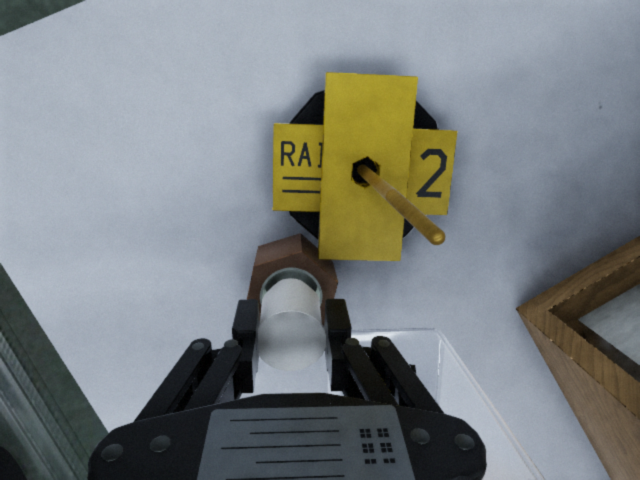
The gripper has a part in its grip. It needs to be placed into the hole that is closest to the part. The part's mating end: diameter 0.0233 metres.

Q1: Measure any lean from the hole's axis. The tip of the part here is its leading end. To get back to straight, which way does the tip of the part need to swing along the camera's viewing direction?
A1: Away from the camera

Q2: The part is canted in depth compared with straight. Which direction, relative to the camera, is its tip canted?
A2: Toward the camera

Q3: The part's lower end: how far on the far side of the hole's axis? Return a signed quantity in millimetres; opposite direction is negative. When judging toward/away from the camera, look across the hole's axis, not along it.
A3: 0

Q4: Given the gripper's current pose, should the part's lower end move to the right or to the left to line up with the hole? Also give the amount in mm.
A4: 0 mm

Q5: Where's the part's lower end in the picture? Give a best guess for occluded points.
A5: (290, 303)

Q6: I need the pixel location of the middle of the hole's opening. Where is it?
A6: (291, 297)

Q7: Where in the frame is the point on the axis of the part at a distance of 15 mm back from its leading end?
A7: (290, 324)

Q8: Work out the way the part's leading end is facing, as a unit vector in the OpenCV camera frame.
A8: [-0.06, -0.39, 0.92]

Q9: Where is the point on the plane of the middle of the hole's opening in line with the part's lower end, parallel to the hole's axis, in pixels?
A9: (290, 298)
